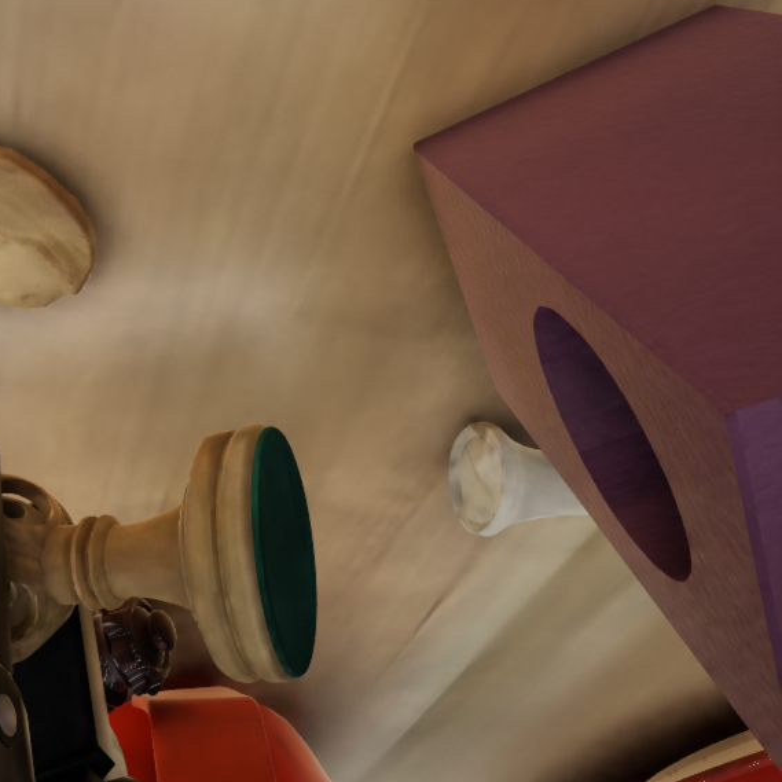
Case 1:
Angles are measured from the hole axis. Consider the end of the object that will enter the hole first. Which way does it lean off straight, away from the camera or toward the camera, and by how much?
Toward the camera, 6.2°

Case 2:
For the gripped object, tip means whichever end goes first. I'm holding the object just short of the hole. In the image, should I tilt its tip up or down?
Up

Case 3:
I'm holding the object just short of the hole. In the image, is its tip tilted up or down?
Down

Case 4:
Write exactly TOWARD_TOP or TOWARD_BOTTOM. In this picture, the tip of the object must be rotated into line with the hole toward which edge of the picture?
TOWARD_TOP

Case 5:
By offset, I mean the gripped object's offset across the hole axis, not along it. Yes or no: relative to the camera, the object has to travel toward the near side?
No

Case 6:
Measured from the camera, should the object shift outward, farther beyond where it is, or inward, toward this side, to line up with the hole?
Outward

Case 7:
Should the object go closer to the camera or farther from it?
Farther
